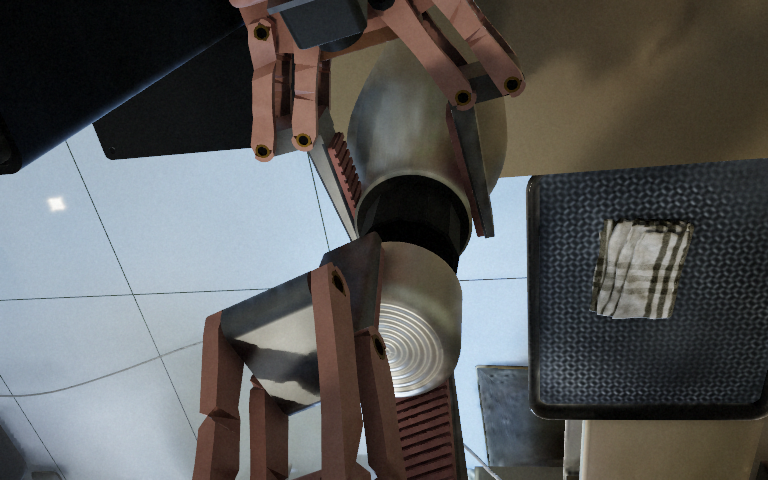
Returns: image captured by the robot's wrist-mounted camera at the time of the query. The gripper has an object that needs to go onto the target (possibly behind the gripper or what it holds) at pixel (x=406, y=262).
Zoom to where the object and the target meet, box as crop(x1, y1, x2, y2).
crop(310, 170, 520, 380)
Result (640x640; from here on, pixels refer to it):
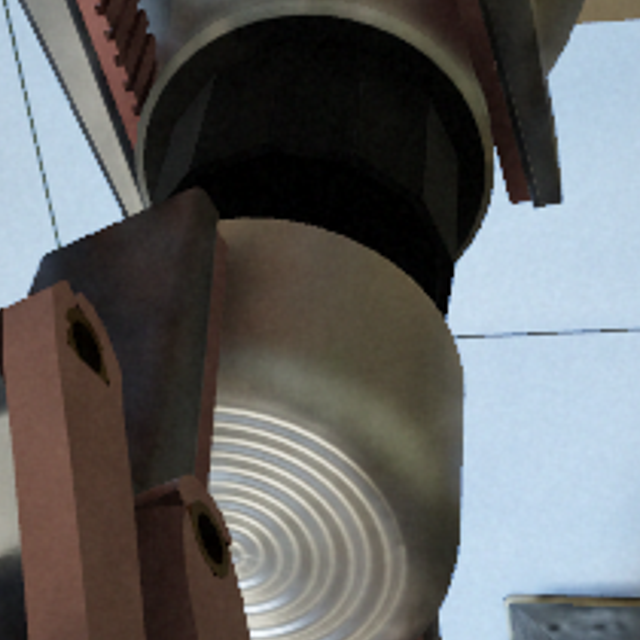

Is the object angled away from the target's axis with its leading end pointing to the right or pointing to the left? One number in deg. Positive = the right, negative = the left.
4

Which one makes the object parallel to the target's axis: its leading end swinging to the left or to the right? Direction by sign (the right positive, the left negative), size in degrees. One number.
-4

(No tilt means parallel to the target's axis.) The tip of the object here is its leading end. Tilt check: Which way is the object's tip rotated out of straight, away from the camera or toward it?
The tip is rotated 2° toward the camera.
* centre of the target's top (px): [293, 281]
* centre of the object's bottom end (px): [275, 375]
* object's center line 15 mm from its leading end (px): [252, 457]
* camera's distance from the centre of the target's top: 22.6 cm
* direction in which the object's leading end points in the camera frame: [0.19, -0.53, 0.82]
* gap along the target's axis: 17.6 mm
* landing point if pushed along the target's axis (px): [289, 292]
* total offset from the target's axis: 1.8 mm
